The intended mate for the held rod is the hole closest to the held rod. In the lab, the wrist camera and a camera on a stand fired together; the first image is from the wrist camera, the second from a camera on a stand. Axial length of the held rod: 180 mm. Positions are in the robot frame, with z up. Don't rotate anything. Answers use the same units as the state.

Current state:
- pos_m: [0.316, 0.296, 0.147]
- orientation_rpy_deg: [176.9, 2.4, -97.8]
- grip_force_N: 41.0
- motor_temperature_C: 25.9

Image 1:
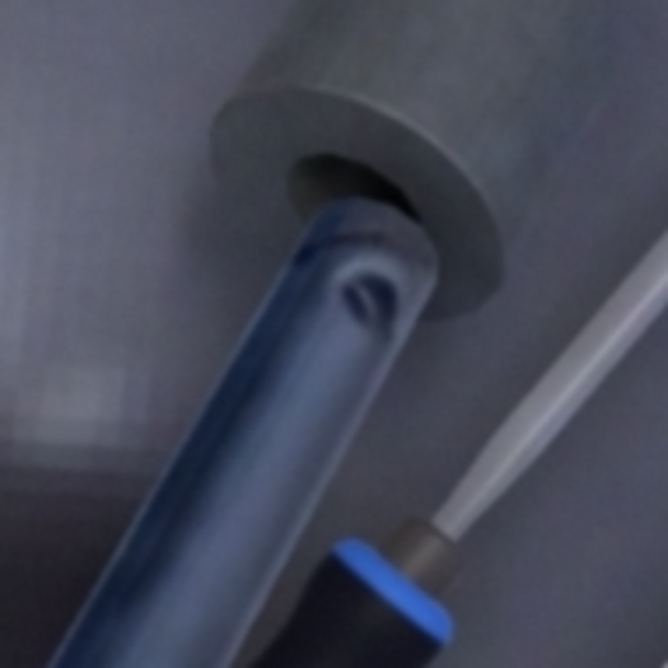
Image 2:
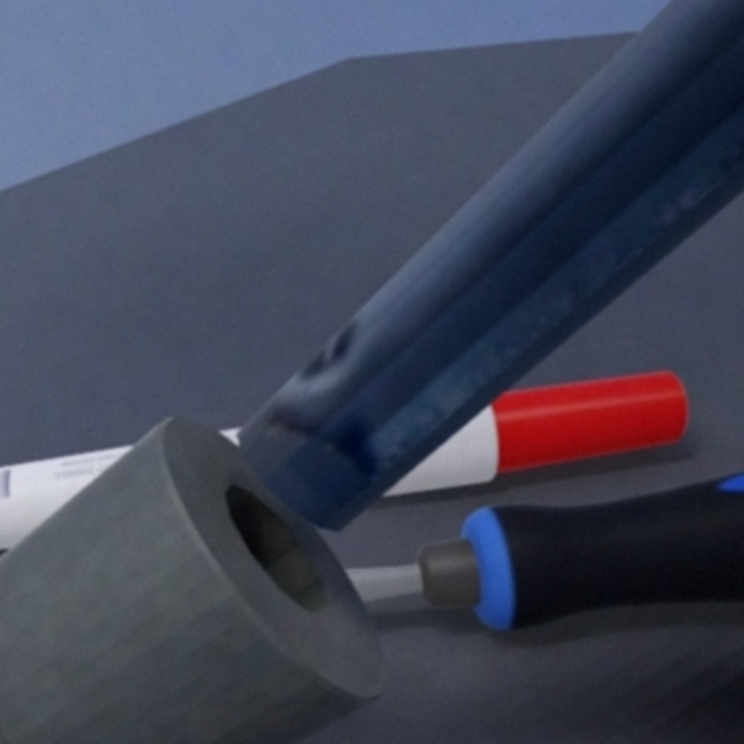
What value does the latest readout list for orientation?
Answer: [176.9, 2.4, -97.8]

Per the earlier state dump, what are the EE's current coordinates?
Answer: [0.316, 0.296, 0.147]
